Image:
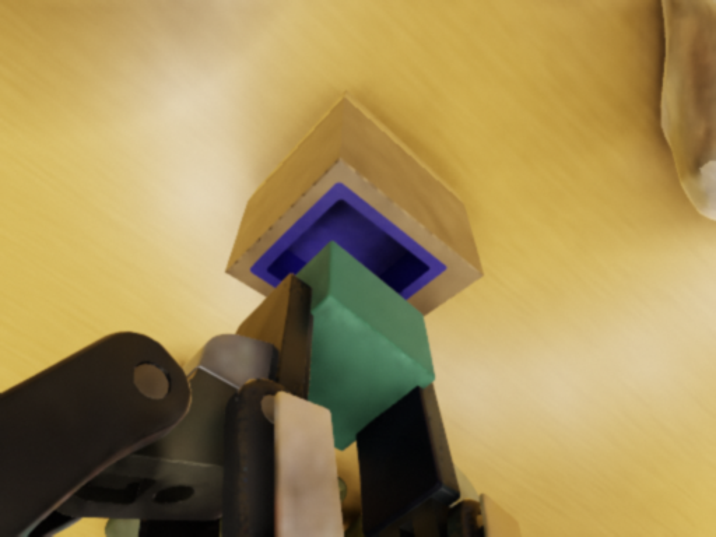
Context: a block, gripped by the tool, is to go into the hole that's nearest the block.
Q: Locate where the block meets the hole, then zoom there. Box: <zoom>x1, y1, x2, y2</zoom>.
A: <zoom>210, 120, 540, 450</zoom>
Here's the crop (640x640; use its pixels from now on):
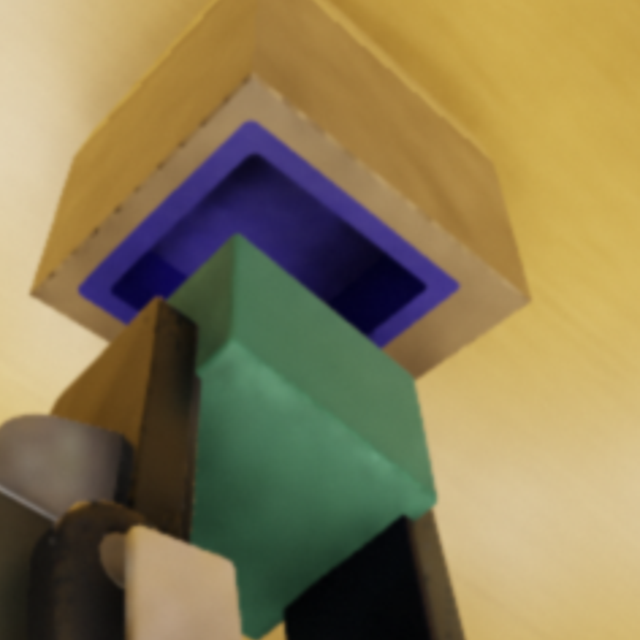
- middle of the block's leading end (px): (249, 381)
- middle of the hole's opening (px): (268, 290)
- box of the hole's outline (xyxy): [103, 149, 434, 402]
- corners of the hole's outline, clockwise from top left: (103, 291), (253, 149), (434, 289), (280, 402)
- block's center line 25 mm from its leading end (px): (252, 505)
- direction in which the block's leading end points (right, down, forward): [-0.05, -0.50, 0.86]
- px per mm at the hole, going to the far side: 4.8
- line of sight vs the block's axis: 36 deg
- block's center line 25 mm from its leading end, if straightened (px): (241, 531)
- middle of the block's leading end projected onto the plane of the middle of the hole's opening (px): (254, 288)
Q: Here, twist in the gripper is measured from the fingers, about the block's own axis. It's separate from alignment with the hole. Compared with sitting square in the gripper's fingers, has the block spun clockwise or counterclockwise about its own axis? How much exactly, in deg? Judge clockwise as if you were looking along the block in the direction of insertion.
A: clockwise, 2 deg
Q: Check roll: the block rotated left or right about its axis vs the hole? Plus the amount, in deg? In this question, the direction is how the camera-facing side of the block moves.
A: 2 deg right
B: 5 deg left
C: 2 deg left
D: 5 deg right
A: A
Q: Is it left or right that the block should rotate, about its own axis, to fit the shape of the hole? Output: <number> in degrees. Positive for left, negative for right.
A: +2
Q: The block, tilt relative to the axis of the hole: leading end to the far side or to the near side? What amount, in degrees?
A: far side, 11 deg
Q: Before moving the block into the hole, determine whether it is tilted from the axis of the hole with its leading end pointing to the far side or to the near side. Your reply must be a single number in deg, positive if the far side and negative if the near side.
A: +11
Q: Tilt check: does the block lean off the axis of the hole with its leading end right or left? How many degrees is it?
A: left, 3 deg
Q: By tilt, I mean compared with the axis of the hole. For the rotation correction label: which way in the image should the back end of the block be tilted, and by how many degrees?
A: Left, 3°
